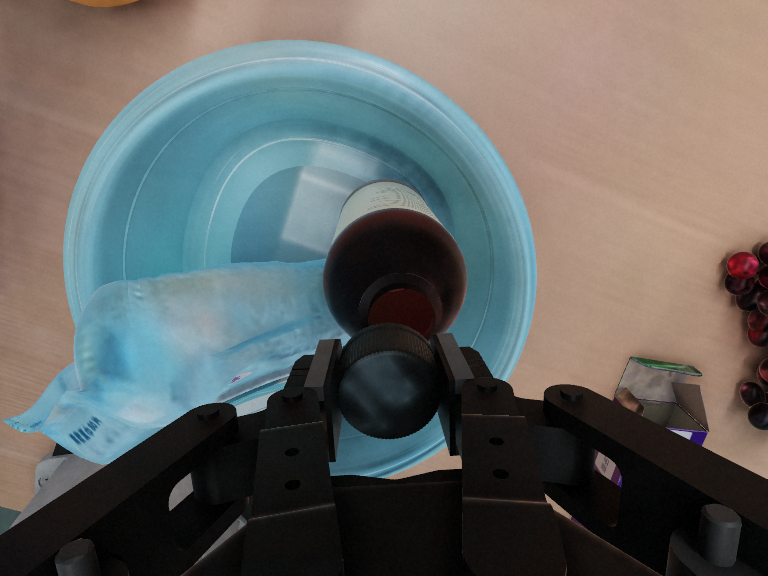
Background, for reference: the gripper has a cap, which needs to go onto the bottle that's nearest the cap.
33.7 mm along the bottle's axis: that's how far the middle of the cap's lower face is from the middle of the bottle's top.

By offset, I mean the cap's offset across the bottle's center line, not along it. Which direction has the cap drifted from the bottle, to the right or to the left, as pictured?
It has drifted to the left.
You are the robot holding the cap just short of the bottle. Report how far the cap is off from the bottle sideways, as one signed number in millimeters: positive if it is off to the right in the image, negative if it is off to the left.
-6.7 mm
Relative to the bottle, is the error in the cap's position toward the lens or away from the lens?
Away from the lens
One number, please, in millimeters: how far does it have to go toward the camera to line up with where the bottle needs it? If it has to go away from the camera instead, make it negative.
+3.7 mm
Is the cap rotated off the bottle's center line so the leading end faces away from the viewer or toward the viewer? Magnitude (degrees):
0°
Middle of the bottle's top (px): (400, 313)
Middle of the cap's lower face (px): (387, 367)
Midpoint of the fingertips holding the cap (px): (387, 371)
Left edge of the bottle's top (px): (358, 318)
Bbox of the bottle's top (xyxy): [358, 273, 442, 351]
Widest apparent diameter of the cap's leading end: 97 px
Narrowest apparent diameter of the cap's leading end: 86 px
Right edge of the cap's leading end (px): (435, 361)
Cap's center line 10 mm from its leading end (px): (388, 383)
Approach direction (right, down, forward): [-0.03, -0.33, 0.94]
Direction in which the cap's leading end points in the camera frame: [-0.02, -0.34, 0.94]
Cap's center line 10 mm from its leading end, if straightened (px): (388, 383)
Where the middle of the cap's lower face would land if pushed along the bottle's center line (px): (384, 324)
